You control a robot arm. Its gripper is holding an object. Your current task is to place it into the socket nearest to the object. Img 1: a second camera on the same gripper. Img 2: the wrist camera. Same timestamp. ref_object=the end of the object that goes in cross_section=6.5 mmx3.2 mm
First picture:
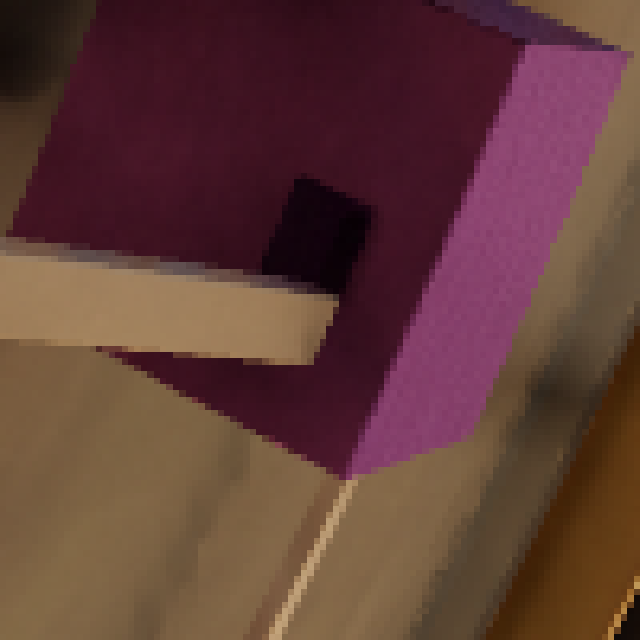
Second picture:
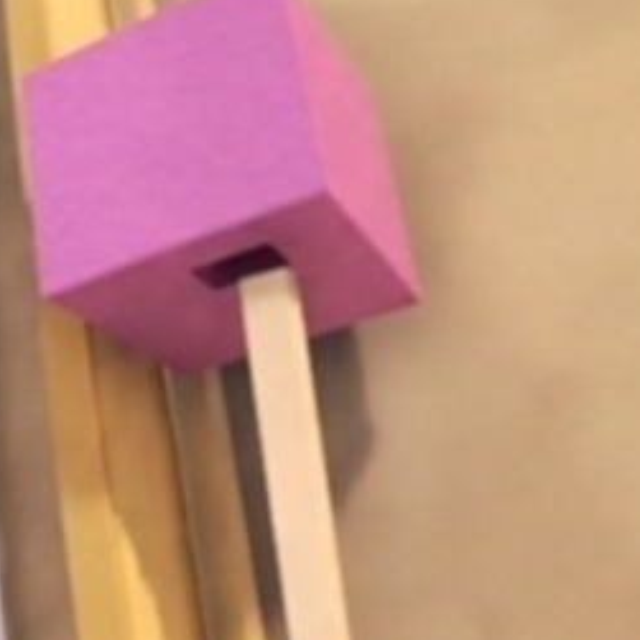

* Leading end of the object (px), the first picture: (309, 323)
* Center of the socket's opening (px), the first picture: (312, 252)
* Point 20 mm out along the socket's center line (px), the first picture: (217, 263)
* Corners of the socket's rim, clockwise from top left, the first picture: (298, 171), (377, 209), (325, 334), (247, 294)
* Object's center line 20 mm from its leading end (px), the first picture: (190, 319)
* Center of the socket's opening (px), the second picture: (240, 267)
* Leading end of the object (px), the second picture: (266, 277)
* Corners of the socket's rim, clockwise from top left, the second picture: (187, 271), (268, 241), (293, 264), (214, 291)
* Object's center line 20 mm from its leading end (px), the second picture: (297, 443)
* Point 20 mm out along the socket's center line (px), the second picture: (267, 420)
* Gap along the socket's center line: 4.2 mm
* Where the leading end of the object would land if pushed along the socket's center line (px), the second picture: (261, 245)
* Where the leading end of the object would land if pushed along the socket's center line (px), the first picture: (328, 320)

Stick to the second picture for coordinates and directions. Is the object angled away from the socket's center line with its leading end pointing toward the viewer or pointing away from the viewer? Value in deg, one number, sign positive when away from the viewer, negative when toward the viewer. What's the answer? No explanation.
-6.7

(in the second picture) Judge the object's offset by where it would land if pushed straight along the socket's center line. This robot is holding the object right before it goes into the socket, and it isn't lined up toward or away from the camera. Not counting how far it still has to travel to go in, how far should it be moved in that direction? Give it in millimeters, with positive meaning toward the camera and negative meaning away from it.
-4.8 mm

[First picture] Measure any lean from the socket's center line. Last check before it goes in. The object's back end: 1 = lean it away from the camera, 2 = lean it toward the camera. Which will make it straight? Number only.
2

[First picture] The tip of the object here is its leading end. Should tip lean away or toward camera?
away
